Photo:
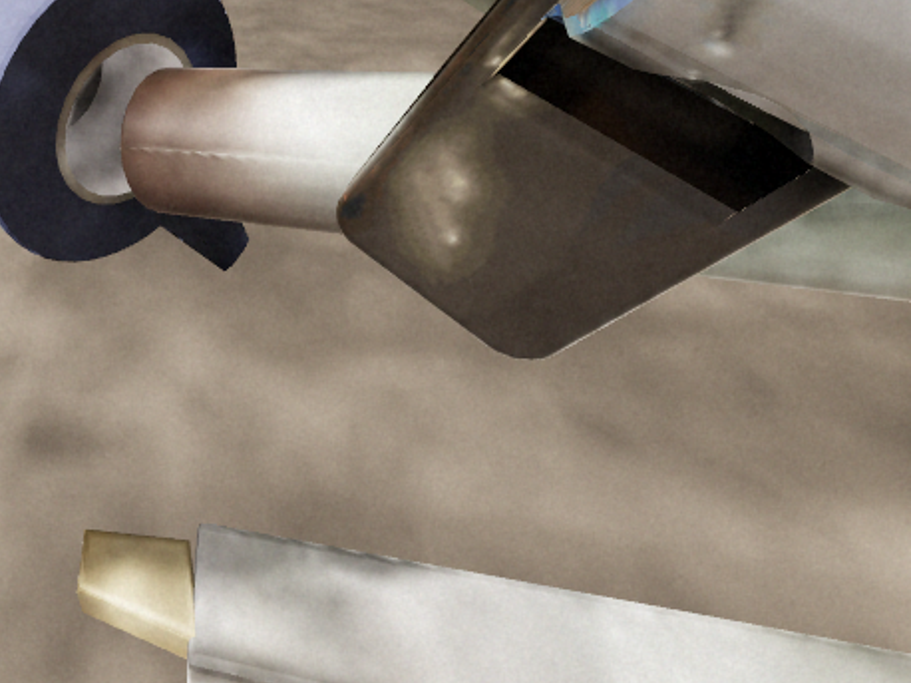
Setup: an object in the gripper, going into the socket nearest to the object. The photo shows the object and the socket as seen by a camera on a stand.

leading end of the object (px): (167, 140)
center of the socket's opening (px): (133, 123)
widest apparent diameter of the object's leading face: 145 px
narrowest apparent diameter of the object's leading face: 88 px
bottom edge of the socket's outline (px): (94, 194)
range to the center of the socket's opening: 8.2 cm
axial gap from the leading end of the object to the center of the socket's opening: 5 mm
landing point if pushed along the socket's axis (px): (148, 129)
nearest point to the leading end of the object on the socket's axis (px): (152, 133)
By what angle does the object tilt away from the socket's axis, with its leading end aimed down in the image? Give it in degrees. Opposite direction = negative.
19
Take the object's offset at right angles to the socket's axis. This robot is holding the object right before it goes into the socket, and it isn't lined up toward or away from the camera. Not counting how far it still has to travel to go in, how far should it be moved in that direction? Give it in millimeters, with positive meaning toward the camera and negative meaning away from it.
+4 mm
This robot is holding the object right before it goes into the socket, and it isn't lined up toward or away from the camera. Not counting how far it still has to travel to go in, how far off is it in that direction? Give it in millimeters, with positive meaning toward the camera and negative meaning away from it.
-4 mm
